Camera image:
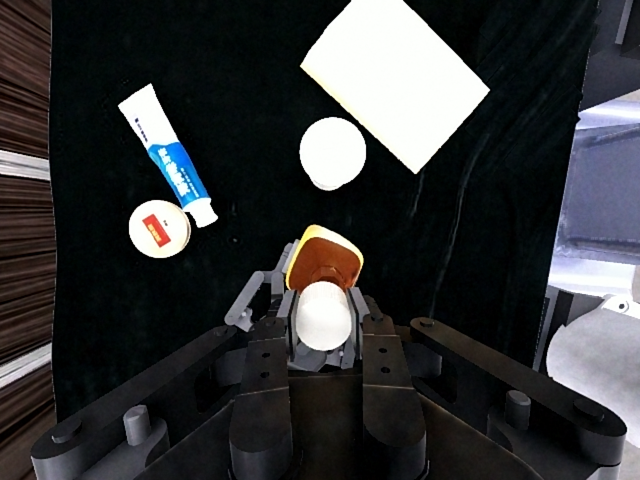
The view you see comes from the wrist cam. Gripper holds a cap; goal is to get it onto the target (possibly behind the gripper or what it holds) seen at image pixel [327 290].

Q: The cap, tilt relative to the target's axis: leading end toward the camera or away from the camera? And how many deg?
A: Toward, 4 deg
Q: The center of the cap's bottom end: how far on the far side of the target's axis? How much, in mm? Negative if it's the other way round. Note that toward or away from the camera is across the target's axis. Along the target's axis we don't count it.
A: 3.7
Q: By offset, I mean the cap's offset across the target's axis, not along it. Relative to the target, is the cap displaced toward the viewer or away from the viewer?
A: Away from the viewer
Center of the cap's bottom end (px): (322, 304)
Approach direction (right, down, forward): [-0.02, -0.10, 0.99]
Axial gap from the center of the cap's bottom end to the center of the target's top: 14.8 mm
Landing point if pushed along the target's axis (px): (322, 296)
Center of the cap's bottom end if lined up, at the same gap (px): (329, 297)
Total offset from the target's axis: 5.6 mm
